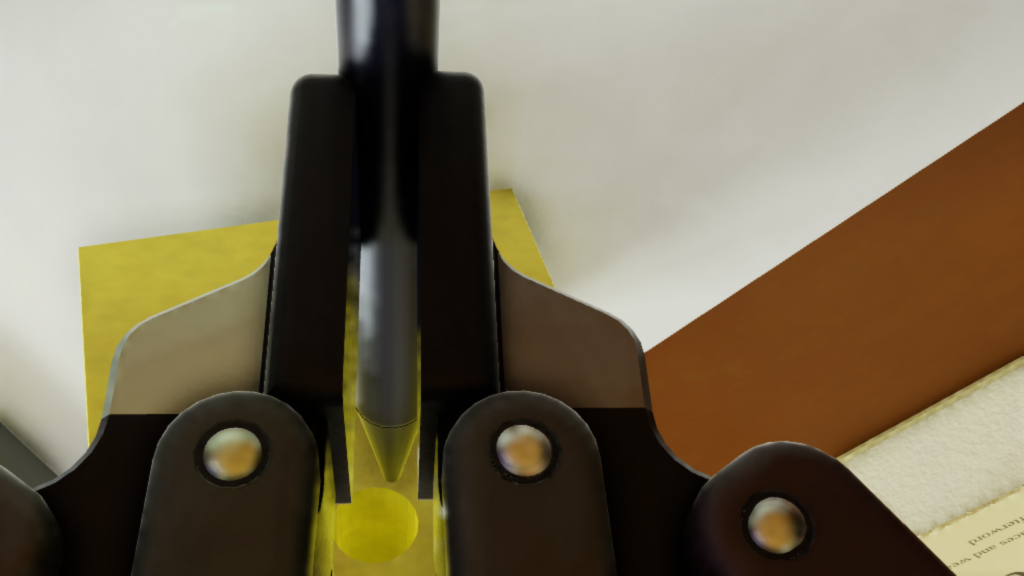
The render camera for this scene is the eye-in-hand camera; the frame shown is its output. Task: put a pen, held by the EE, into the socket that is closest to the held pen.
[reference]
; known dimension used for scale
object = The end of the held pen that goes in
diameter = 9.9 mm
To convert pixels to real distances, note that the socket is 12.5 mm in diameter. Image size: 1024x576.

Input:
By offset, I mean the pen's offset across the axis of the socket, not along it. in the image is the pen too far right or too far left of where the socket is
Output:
too far right
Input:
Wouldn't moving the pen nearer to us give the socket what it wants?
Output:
Yes
